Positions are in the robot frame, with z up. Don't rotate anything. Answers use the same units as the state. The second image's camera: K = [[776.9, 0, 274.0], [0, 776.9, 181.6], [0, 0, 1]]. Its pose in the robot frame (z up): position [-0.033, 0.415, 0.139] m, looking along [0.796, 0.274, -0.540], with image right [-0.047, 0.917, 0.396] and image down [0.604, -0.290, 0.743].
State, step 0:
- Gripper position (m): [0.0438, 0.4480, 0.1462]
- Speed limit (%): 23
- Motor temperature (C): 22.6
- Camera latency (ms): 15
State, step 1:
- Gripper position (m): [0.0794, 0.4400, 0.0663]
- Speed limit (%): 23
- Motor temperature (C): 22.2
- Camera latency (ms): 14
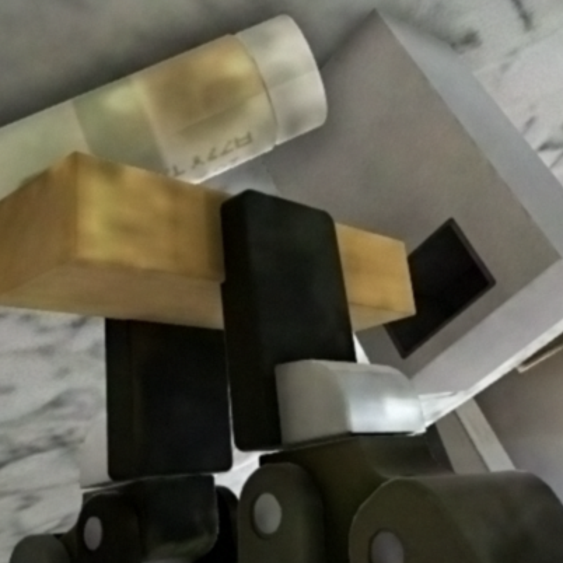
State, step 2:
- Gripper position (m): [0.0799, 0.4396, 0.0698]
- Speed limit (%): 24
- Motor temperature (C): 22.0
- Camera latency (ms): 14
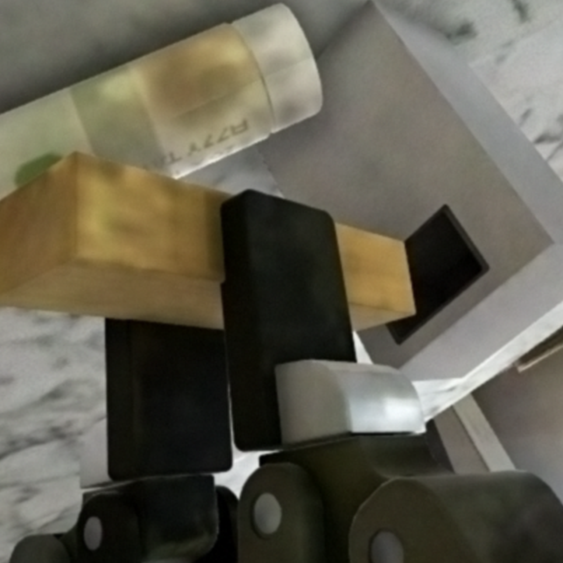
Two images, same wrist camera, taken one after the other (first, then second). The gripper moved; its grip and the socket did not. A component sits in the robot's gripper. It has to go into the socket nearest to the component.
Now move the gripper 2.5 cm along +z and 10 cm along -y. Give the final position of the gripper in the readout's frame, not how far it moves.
[0.0799, 0.3396, 0.0948]
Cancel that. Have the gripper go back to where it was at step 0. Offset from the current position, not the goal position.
[-0.0361, 0.0084, 0.0764]
